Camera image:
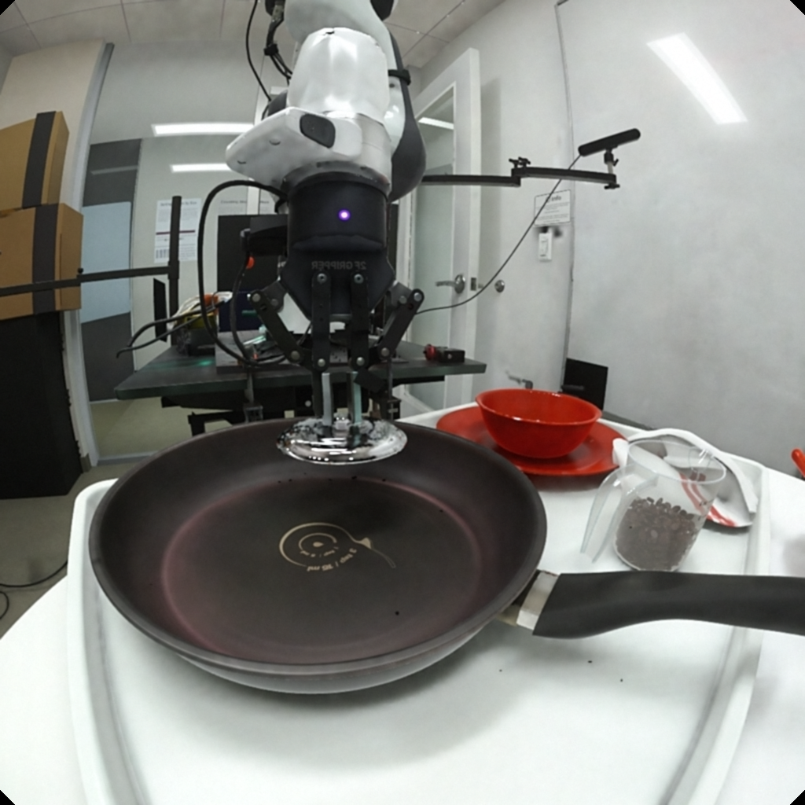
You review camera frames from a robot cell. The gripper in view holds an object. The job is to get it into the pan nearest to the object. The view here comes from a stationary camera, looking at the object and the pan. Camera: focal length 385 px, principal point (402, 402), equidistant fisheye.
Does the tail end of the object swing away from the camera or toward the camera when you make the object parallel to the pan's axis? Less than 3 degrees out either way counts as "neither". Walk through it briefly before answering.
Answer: If it were straight, the object would be seen about 69° from end-on
It's seen about 70° from end-on
Its tail end leans 70 - 69 = 1° away from the camera, so its leading end points toward the camera
Final answer: neither
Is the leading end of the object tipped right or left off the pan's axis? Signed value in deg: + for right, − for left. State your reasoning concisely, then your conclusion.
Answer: Leading end at (341, 439)
10 mm back along its center line: (341, 426)
If it were straight, that would be at (341, 426)
The difference has a component of 0.1 px left
At about 1.35 px/mm, that's 0.1 / 1.35 = 0.1 mm
Its tail end leans asin(0.1 / 10) = 1° that way, so its leading end points right
Final answer: 1
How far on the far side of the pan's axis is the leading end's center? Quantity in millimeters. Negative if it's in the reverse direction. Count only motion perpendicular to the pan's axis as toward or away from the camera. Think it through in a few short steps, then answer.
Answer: Leading end at (341, 439), pan at (313, 482)
Gap along the axis ≈ 20.5 mm
Pushed straight in, it lands at (342, 464)
Its miss has a component of 17.6 px away from the camera
Scale that way ≈ 0.6 px/mm
Offset = 17.6 / 0.6 = 29.3 mm
Final answer: 29.3
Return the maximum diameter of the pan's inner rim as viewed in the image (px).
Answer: 440 px
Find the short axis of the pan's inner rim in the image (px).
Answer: 245 px
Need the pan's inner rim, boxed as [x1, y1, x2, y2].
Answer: [97, 417, 537, 662]
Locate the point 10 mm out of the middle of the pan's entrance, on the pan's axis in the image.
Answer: (312, 469)
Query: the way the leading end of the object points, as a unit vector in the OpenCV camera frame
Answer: [-0.02, 0.97, 0.25]
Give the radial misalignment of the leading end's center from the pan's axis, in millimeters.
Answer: 36.4 mm
